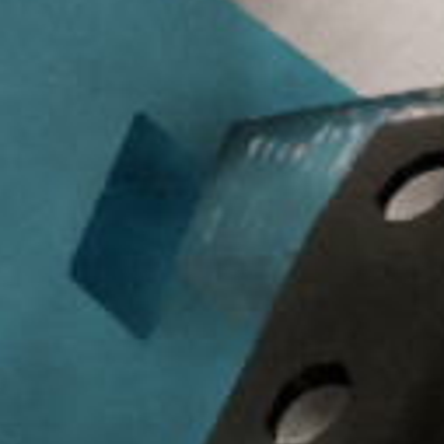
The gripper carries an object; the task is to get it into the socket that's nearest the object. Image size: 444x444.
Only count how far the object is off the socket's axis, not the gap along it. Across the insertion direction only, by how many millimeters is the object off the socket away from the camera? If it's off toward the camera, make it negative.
+5.1 mm
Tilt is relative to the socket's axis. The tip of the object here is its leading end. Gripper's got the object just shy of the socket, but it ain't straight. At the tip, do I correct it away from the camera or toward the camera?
Away
